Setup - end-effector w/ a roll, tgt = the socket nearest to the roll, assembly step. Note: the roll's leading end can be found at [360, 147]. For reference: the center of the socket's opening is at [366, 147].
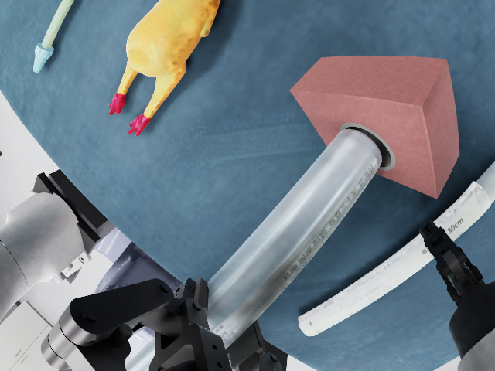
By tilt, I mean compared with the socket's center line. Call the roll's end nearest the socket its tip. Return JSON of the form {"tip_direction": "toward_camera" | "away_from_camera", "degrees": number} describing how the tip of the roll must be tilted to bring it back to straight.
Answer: {"tip_direction": "toward_camera", "degrees": 7}

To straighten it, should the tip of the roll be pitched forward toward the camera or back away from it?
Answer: The tip should be pitched forward toward the camera.

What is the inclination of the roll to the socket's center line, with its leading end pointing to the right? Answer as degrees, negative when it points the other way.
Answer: 0

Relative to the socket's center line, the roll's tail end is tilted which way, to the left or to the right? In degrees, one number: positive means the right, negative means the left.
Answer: 0
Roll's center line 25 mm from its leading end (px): [342, 172]
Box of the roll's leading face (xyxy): [339, 127, 382, 166]
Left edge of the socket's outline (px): [344, 130]
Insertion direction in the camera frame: [0.66, -0.75, 0.06]
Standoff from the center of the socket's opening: 3 mm
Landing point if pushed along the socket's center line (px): [362, 144]
